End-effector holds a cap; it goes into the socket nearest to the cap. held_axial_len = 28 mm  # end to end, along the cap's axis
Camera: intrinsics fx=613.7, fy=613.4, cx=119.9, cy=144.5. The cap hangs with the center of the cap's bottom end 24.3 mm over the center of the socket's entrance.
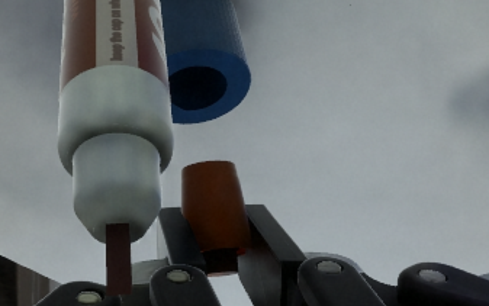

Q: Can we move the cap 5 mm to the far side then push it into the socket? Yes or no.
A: No. That move goes the wrong way. Swing the cap's tail end 2.7° right and 17.5° to the near side, pivoting on its leading end. Move the cap 5 mm to the near side. Then guide it straight in.
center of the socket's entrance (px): (194, 89)
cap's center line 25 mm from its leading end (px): (219, 261)
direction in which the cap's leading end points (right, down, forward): [-0.07, -0.94, 0.32]
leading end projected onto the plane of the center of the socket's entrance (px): (196, 99)
